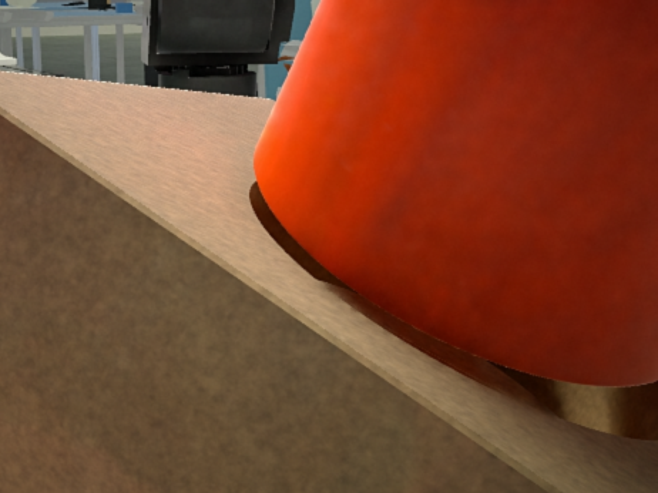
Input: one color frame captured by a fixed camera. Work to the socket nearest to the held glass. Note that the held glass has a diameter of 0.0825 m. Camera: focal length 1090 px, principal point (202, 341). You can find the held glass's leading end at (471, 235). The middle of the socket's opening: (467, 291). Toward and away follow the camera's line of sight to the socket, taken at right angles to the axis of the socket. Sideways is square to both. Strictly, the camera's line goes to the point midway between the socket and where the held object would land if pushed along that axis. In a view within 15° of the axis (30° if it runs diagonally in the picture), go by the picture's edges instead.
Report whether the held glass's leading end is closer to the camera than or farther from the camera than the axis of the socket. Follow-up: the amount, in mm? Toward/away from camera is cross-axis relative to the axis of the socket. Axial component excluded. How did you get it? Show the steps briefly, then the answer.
Leading end at (471, 235), socket at (467, 291)
Gap along the axis ≈ 8.2 mm
Pushed straight in, it lands at (448, 274)
Its miss has a component of 5.6 px farther from the camera
Scale that way ≈ 1.38 px/mm
Offset = 5.6 / 1.38 = 4.1 mm
Final answer: farther, 4.1 mm

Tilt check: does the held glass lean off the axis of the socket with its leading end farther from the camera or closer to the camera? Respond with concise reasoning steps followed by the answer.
If it were straight, the held glass would be seen about 78° from end-on
It's seen about 68° from end-on
Its back end leans 78 - 68 = 10° closer to the camera, so its leading end points farther from the camera
Final answer: farther

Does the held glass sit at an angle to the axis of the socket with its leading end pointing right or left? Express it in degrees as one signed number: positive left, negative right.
-1

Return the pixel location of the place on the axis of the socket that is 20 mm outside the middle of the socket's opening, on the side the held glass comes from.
(526, 191)

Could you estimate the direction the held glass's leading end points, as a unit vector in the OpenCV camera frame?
[-0.32, 0.78, 0.55]

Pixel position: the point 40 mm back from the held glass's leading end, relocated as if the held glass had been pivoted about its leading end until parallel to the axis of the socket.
(594, 23)

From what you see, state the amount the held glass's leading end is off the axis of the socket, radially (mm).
6.0 mm
